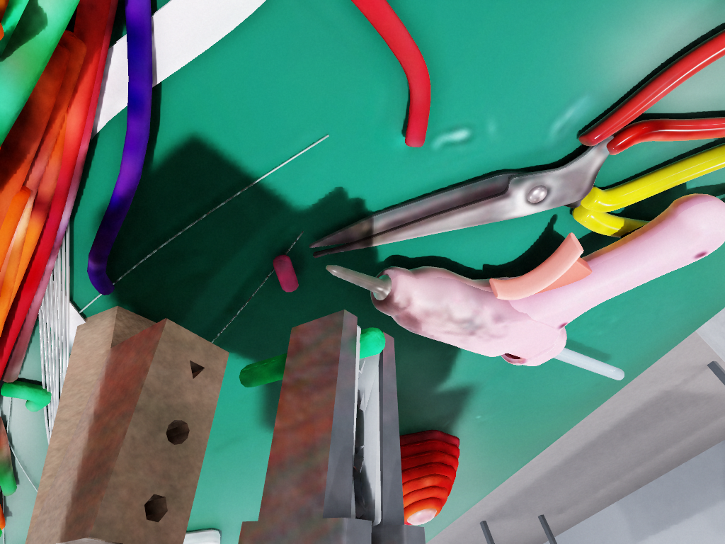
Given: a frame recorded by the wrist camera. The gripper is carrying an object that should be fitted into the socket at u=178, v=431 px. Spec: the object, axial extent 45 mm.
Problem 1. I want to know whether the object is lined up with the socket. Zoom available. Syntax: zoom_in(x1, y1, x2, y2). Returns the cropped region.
zoom_in(130, 310, 330, 510)
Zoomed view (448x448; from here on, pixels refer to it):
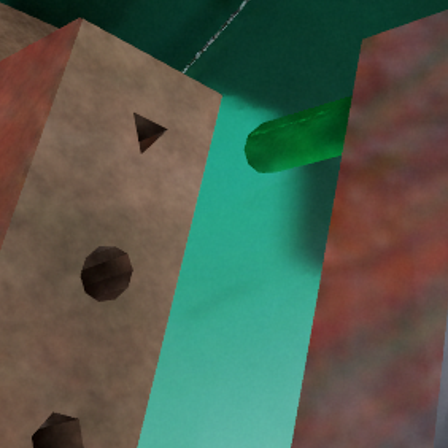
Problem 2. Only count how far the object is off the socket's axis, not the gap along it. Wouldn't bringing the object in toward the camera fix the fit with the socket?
Yes
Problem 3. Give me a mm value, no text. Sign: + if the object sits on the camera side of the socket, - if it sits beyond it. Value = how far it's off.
-5.2
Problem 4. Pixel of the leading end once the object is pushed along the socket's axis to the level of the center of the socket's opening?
x=123, y=203
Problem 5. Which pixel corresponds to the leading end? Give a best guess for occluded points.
x=259, y=150
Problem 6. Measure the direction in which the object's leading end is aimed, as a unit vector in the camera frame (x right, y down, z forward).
[-0.79, 0.31, 0.54]
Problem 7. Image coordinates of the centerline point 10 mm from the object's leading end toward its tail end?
x=316, y=134
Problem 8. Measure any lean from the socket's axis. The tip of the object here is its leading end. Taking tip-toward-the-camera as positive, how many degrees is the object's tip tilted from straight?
-3 degrees
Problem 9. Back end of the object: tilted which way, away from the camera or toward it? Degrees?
Toward the camera, 3°
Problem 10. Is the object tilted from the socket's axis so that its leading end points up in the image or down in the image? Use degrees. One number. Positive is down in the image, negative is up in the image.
-4
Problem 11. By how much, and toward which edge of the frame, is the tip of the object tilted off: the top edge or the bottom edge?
4° toward the top edge
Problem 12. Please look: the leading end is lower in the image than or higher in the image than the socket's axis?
higher
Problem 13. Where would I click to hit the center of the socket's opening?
x=107, y=272
